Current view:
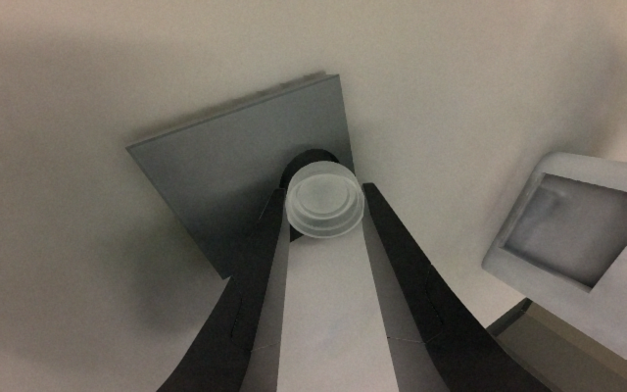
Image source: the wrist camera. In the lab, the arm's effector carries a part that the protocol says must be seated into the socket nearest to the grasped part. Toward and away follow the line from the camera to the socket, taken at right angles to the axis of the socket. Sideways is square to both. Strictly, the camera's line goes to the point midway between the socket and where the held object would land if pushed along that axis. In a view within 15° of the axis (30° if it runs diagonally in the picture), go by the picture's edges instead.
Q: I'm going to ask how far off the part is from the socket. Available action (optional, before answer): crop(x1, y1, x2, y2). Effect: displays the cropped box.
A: crop(250, 150, 390, 290)
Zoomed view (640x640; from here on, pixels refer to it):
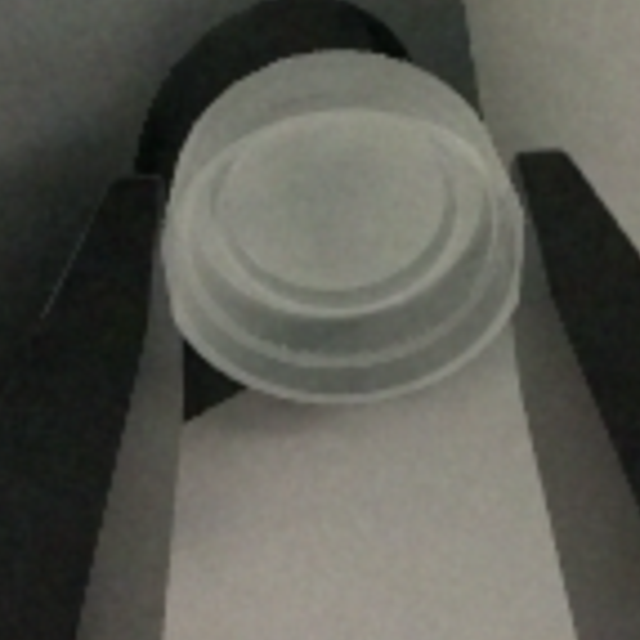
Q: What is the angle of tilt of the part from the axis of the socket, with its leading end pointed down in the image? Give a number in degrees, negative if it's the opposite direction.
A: -23.9
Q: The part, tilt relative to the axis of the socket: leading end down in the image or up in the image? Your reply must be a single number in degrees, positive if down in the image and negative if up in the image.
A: -23.9
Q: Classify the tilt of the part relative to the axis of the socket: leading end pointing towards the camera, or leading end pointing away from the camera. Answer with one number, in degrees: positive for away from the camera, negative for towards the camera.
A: 14.7
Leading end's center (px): (336, 194)
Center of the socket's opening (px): (289, 155)
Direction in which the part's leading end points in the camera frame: [-0.02, -0.56, 0.83]
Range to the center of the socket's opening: 10.2 cm
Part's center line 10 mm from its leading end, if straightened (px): (395, 239)
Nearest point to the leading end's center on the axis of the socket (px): (341, 195)
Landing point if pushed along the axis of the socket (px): (283, 154)
